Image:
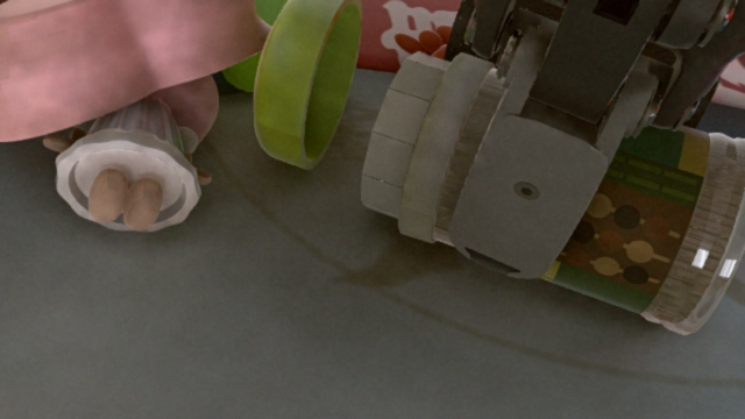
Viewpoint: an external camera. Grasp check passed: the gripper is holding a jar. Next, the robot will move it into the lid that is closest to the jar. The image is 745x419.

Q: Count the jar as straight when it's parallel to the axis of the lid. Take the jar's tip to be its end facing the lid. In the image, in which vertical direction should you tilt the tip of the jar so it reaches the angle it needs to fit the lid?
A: Down
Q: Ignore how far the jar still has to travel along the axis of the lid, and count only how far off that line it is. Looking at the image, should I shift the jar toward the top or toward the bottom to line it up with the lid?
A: Shift it toward the top of the image.
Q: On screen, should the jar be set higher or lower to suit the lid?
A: higher
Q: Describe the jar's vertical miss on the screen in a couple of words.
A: Too far down
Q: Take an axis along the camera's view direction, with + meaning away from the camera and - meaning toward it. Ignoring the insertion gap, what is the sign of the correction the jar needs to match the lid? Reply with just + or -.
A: +
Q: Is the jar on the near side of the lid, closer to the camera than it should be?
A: Yes
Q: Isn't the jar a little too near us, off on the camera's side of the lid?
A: Yes
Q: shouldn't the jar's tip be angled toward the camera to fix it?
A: yes
